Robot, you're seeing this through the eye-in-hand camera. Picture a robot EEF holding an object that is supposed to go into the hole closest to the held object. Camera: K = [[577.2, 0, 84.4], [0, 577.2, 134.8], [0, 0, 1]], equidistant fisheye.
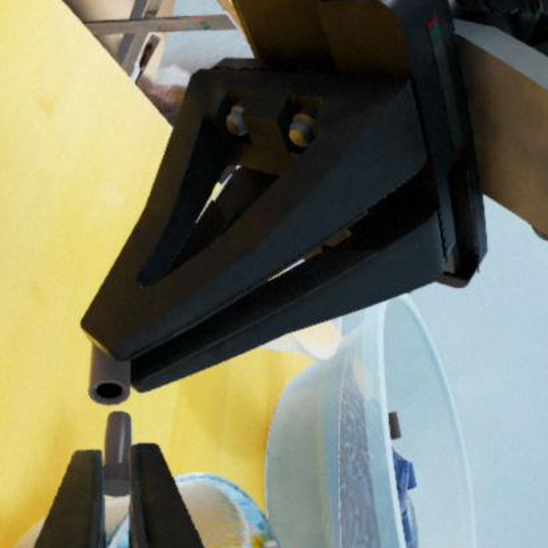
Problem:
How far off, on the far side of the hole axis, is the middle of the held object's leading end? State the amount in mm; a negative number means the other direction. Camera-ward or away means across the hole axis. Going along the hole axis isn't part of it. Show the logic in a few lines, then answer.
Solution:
Leading end at [119, 417], hole at [109, 392]
Gap along the axis ≈ 8.2 mm
Pushed straight in, it lands at [120, 386]
Its miss has a component of 6.8 px towards the camera
Scale that way ≈ 3.14 px/mm
Offset = 6.8 / 3.14 = 2.2 mm
So: -2.2
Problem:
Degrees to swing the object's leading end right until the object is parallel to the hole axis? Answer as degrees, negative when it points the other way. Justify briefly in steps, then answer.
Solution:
Leading end at [119, 417]
10 mm back along its center line: [117, 460]
If it were straight, that would be at [117, 460]
The difference has a component of 0.3 px right
At about 5.65 px/mm, that's 0.3 / 5.65 = 0.1 mm
Its rear end leans asin(0.1 / 10) = 1° that way, so its leading end points left
So: +1
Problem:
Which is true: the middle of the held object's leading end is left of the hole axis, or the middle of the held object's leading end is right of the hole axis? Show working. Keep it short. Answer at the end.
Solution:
Leading end at [119, 417], hole at [109, 392]
Gap along the axis ≈ 8.2 mm
Pushed straight in, it lands at [120, 386]
Its miss has a component of 10.8 px right
Scale that way ≈ 4.98 px/mm
Offset = 10.8 / 4.98 = 2.2 mm
So: right
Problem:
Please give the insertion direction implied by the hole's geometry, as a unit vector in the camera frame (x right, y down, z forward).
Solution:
[0.08, -0.41, 0.91]
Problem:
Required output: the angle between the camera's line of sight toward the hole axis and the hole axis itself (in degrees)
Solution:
50°
